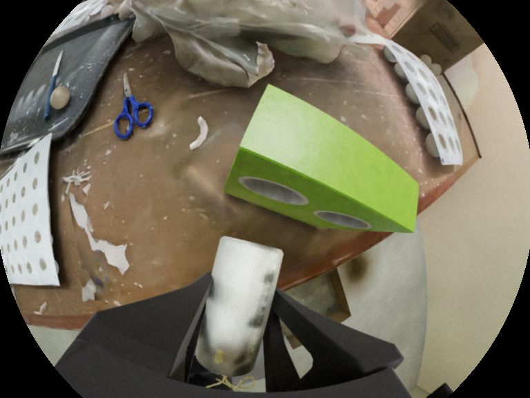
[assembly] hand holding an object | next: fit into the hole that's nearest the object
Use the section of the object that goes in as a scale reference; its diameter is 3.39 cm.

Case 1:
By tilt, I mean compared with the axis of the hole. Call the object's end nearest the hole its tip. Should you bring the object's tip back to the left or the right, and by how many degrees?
The right, 5°
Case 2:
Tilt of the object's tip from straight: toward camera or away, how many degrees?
Away, 6°
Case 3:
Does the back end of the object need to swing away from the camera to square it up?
Yes
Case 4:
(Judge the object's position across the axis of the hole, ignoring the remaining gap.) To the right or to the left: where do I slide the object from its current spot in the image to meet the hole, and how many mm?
To the right, 2 mm
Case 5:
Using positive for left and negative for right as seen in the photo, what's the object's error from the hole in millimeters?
+2 mm
